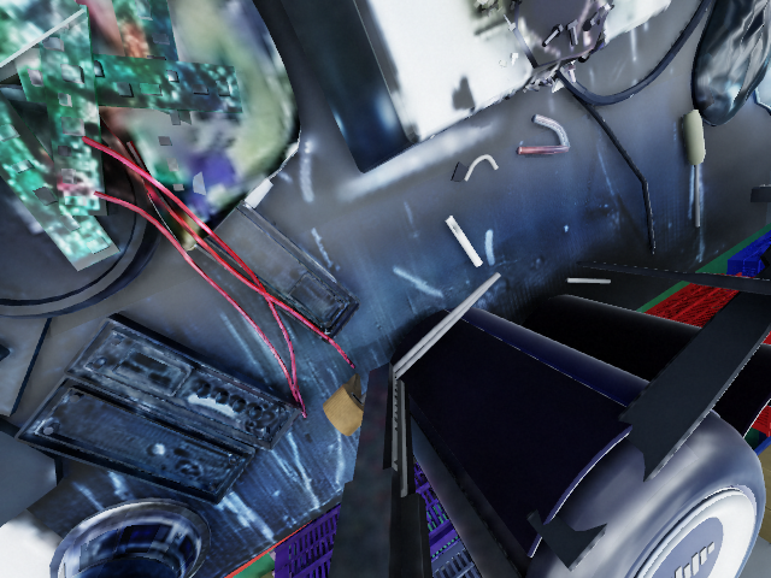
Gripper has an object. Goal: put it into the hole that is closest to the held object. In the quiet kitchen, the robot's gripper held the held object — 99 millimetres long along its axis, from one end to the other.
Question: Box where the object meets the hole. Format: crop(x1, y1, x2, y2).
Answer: crop(330, 330, 460, 460)
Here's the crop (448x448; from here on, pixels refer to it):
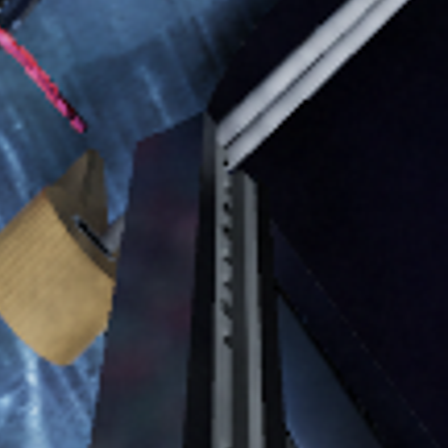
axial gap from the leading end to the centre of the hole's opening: 1 mm
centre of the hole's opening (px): (93, 237)
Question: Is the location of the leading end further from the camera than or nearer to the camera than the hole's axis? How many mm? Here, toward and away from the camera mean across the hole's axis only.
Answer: Hard to tell from this view: somewhere between 6 mm nearer and 6 mm further. A closer look or another angle would help.
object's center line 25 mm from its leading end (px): (232, 138)
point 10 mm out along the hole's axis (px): (140, 191)
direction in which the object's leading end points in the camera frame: [-0.73, 0.69, -0.02]
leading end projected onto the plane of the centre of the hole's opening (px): (106, 257)
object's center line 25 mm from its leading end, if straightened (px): (230, 134)
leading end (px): (113, 251)
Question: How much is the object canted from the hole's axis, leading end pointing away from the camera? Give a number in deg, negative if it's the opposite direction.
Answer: 4
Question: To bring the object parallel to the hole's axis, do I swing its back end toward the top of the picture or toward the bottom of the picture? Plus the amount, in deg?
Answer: 1° up
